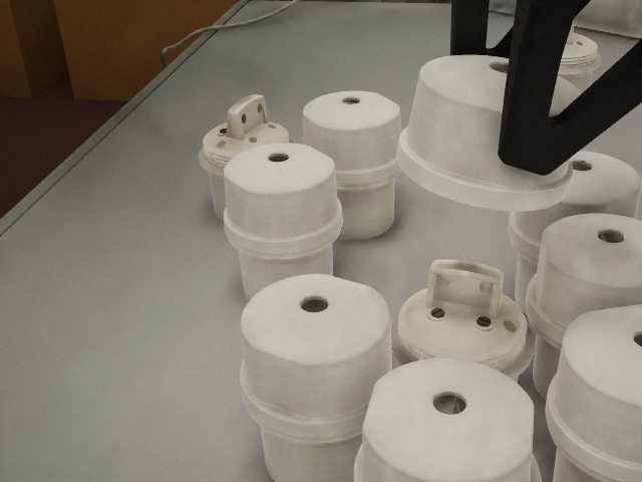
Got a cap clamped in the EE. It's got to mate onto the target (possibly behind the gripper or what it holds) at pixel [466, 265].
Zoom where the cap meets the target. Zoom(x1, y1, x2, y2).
zoom(312, 0, 642, 330)
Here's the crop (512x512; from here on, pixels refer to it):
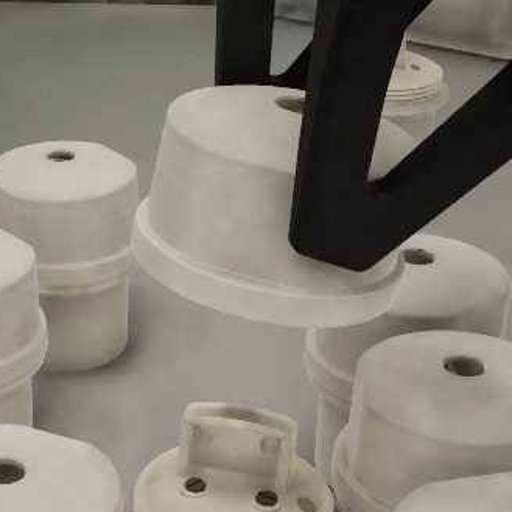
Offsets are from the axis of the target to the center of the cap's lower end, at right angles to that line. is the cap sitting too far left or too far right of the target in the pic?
too far right
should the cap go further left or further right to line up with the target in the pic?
further left
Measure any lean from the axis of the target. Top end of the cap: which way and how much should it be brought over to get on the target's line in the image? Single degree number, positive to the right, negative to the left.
-9°
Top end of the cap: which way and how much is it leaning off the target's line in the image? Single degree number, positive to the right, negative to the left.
9°
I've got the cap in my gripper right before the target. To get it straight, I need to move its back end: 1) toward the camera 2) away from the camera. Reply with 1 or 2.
1
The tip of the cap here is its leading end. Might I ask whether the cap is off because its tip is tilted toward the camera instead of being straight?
Yes
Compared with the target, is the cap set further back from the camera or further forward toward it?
Further forward
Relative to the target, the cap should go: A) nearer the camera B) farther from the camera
B
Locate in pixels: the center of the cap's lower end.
(262, 263)
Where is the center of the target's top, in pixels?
(239, 411)
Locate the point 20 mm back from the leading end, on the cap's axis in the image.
(286, 164)
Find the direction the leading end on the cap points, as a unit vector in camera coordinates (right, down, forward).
[-0.12, 0.85, 0.50]
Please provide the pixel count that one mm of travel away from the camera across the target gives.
2.6
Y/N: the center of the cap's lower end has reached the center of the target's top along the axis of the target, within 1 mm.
no
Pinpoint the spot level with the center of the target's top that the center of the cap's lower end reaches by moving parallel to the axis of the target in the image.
(251, 436)
